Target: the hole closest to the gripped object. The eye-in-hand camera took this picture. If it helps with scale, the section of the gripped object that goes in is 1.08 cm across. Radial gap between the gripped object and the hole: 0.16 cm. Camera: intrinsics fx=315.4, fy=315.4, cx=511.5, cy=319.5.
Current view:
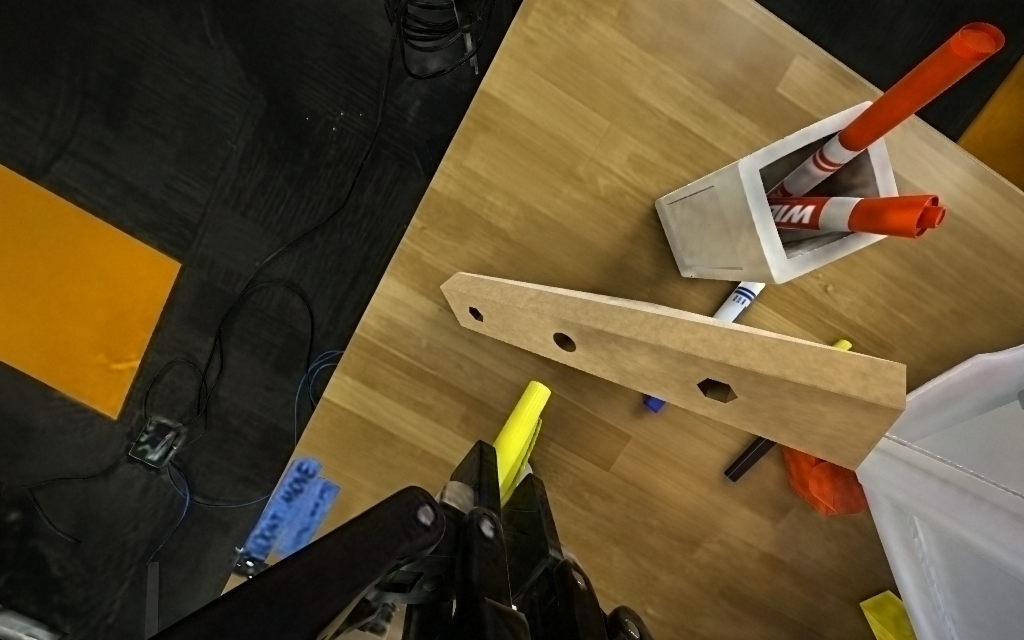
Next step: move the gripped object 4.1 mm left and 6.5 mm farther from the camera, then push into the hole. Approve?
Not yet. Swing the gripped object's tail end 7.7 deg left and 5.5 deg closer to the camera, pivoting on its leading end. Then make that move, and slide it straight in.
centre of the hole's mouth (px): (564, 342)
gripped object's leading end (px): (540, 387)
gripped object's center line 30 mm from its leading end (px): (507, 447)
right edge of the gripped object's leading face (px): (551, 393)
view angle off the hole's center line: 58.6 deg
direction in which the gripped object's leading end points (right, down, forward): [0.51, -0.76, 0.41]
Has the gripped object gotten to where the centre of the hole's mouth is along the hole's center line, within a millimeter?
no
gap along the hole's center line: 31.0 mm
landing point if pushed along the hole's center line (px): (574, 341)
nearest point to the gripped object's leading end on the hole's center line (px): (530, 385)
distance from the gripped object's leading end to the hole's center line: 7.7 mm
